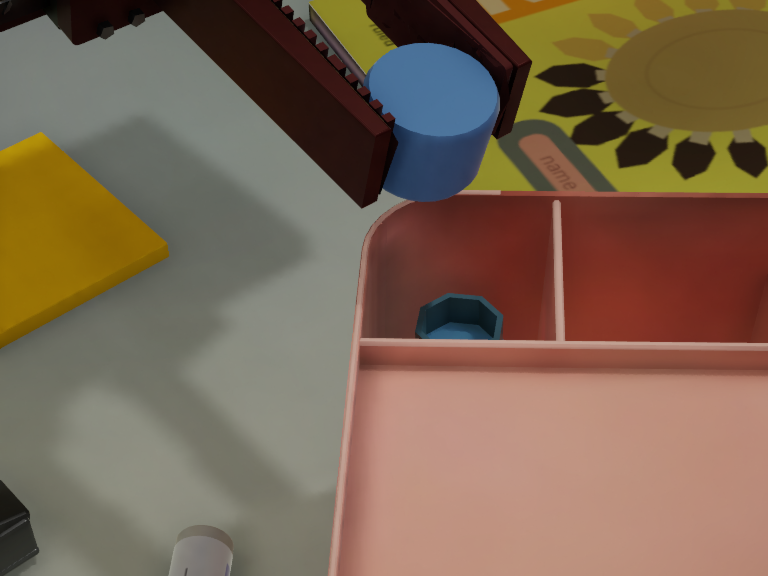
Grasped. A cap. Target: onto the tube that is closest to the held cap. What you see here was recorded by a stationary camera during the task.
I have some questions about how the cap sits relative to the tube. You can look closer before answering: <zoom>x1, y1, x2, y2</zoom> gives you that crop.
<zoom>180, 0, 580, 400</zoom>
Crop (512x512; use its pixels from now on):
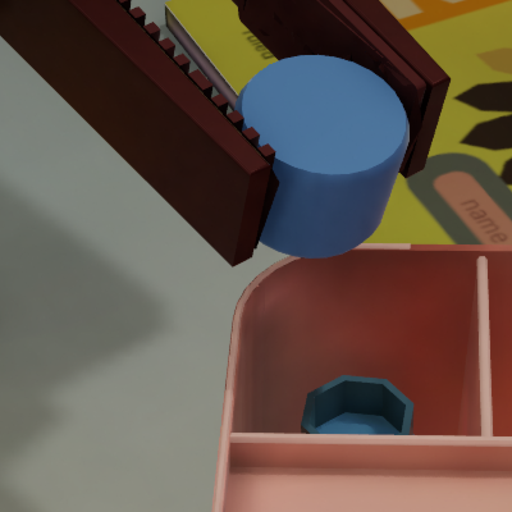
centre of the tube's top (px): (357, 413)

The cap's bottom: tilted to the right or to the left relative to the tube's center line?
left

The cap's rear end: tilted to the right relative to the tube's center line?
yes
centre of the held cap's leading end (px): (305, 202)

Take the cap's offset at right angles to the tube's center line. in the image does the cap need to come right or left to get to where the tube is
right

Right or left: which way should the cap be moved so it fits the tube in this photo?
right
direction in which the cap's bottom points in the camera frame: [-0.12, 0.60, 0.79]
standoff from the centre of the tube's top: 45 mm
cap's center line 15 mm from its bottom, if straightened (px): (304, 129)

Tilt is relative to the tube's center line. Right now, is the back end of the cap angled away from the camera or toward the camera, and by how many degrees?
Toward the camera, 9 degrees

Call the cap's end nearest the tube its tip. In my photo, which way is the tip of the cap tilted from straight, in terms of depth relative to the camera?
Away from the camera
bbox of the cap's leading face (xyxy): [228, 146, 381, 261]
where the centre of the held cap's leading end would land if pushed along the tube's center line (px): (307, 396)

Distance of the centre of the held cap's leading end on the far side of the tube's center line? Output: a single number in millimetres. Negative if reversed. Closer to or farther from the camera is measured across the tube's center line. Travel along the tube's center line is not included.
4

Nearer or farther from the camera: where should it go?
nearer
